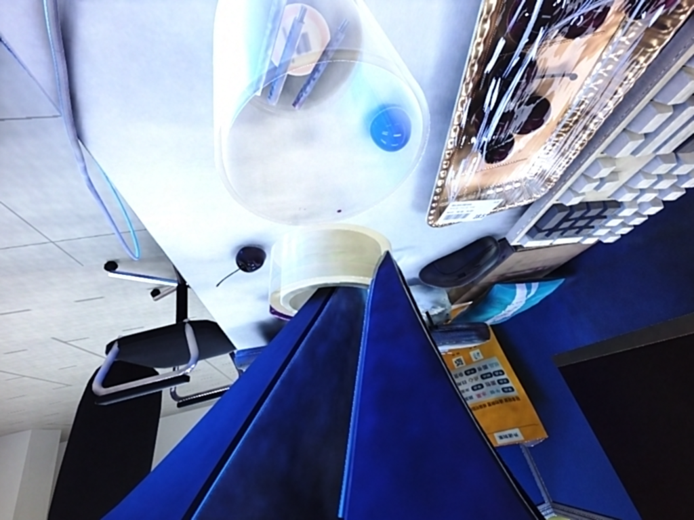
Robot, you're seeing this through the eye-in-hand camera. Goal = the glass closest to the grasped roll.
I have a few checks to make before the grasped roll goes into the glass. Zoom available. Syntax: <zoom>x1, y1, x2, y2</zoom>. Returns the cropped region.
<zoom>120, 0, 540, 420</zoom>
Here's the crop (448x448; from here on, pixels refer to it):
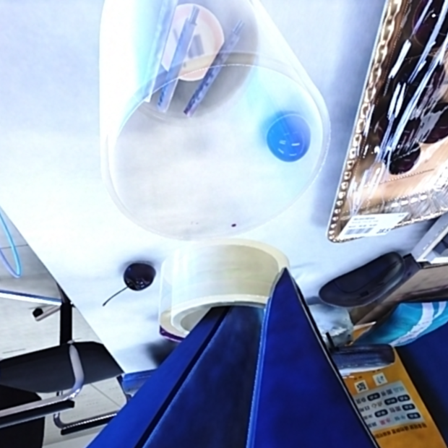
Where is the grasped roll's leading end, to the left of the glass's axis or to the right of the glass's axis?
left
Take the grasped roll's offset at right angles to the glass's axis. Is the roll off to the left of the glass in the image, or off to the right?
It's off to the left.
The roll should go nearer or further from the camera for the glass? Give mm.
Nearer, 7 mm.
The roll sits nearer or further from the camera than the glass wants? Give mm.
Further, 7 mm.
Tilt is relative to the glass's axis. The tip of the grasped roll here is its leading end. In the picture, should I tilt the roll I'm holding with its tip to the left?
Yes
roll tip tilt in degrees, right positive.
11
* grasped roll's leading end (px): [226, 272]
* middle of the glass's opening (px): [223, 175]
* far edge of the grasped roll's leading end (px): [235, 296]
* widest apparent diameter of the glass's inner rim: 218 px
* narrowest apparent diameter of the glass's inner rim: 166 px
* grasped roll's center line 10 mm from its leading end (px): [227, 300]
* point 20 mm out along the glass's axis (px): [236, 218]
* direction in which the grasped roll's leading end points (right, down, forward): [-0.06, -0.90, 0.44]
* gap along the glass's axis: 0.034 m
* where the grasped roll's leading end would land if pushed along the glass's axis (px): [206, 194]
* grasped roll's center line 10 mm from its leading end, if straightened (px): [233, 299]
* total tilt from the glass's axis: 11°
